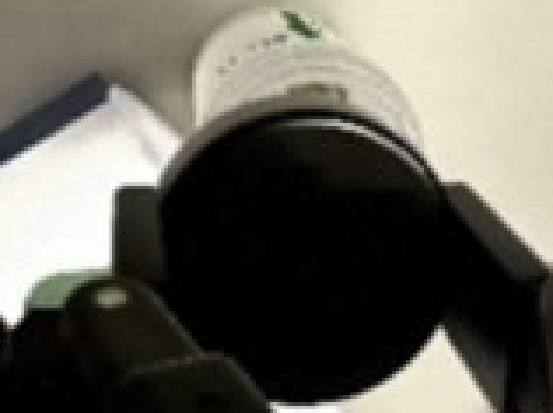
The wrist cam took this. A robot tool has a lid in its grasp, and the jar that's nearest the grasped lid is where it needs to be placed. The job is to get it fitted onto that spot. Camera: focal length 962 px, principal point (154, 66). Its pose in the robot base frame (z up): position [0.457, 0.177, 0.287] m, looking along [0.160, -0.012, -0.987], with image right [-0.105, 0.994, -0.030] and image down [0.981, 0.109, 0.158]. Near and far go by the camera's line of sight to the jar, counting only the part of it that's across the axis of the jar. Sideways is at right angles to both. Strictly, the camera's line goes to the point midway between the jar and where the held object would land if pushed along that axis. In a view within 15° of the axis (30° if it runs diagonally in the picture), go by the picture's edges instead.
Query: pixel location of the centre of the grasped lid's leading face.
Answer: (292, 235)

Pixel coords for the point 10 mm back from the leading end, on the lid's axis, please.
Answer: (302, 256)

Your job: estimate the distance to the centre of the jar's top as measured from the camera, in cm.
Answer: 19.6 cm

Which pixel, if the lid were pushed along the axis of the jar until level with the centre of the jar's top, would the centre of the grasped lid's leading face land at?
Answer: (276, 189)

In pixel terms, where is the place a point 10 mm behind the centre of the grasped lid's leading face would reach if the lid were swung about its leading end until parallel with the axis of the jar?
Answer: (299, 256)

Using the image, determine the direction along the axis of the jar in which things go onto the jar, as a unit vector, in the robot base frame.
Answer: [0.00, 0.00, -1.00]

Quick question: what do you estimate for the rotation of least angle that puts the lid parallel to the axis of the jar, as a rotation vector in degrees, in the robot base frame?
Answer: [3, 0, 0]

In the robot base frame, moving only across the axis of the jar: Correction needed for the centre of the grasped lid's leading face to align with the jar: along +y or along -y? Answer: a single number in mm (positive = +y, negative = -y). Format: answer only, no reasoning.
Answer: 7.9

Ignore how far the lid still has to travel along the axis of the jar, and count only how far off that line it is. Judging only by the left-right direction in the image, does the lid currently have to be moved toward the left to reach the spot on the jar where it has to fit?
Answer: No

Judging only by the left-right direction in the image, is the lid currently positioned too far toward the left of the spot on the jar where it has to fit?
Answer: Yes

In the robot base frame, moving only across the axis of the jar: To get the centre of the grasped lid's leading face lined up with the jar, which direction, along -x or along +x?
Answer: -x
